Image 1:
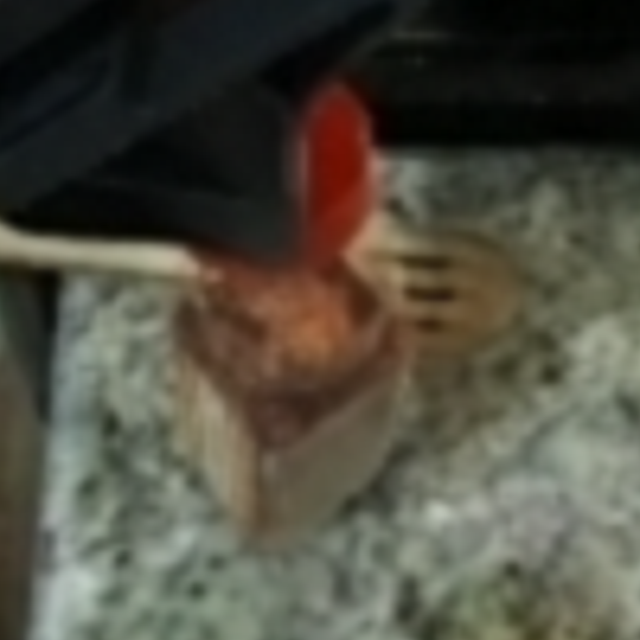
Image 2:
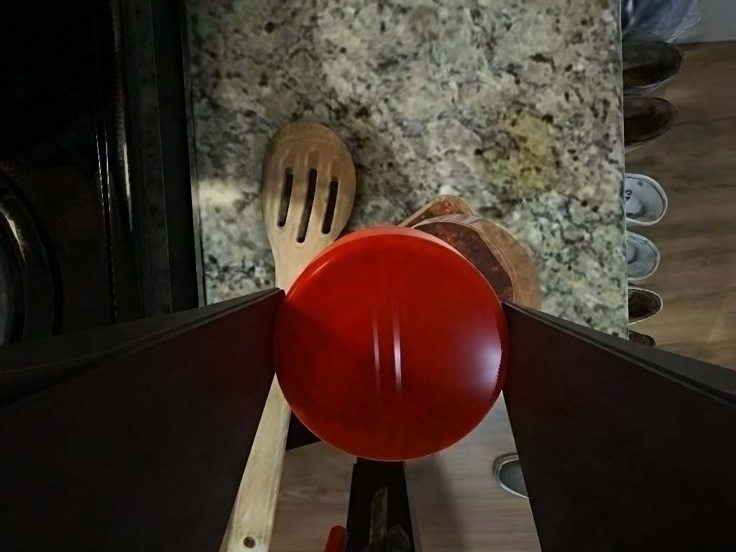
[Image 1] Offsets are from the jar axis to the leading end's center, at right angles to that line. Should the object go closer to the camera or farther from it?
Closer
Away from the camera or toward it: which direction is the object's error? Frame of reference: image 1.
Away from the camera.
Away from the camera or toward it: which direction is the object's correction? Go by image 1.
Toward the camera.
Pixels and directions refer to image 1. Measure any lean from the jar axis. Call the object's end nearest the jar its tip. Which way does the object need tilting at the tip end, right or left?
Left
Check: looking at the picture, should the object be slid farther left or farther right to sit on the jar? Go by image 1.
Farther right
